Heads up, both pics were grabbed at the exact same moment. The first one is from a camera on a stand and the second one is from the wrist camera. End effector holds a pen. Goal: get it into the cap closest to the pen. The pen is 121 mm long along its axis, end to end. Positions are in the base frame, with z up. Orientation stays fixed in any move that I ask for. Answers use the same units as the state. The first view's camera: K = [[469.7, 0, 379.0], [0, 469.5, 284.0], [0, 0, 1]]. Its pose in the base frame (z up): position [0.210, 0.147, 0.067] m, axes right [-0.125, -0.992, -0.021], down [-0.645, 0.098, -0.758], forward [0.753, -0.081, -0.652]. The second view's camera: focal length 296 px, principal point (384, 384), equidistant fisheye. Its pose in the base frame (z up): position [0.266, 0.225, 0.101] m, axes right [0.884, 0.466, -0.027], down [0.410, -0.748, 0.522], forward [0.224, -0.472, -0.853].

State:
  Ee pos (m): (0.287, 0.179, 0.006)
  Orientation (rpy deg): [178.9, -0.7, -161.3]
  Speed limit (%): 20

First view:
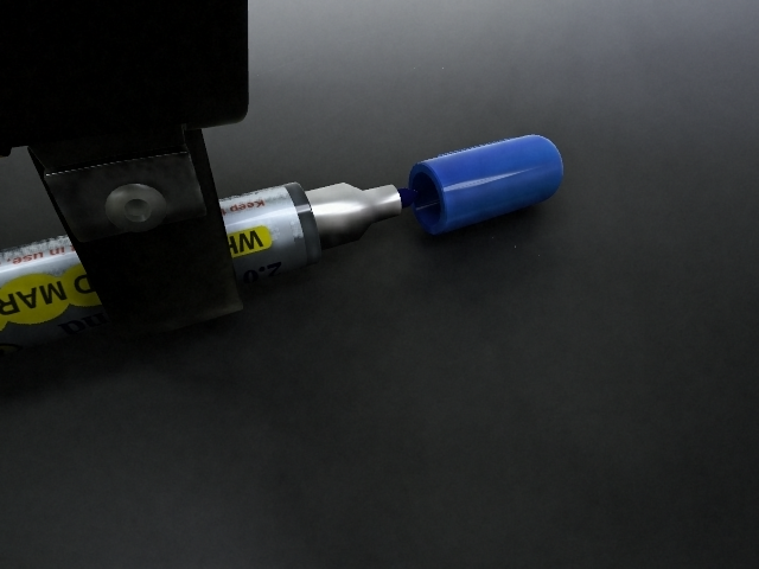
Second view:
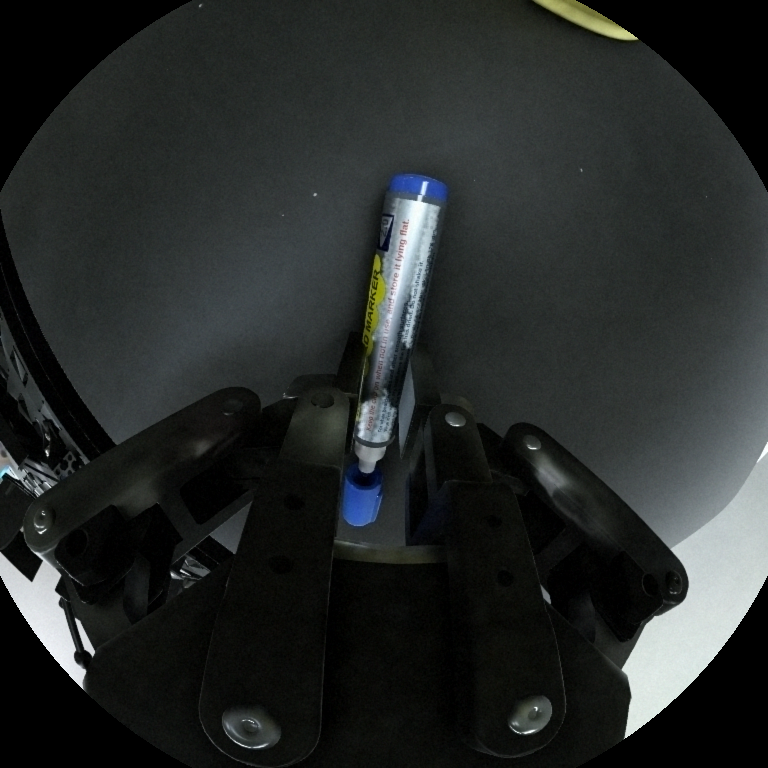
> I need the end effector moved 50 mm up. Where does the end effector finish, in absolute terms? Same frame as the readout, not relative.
(0.287, 0.179, 0.056)

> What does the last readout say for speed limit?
20%

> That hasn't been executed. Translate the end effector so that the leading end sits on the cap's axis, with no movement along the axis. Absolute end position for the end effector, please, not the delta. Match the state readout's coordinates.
(0.287, 0.179, 0.004)
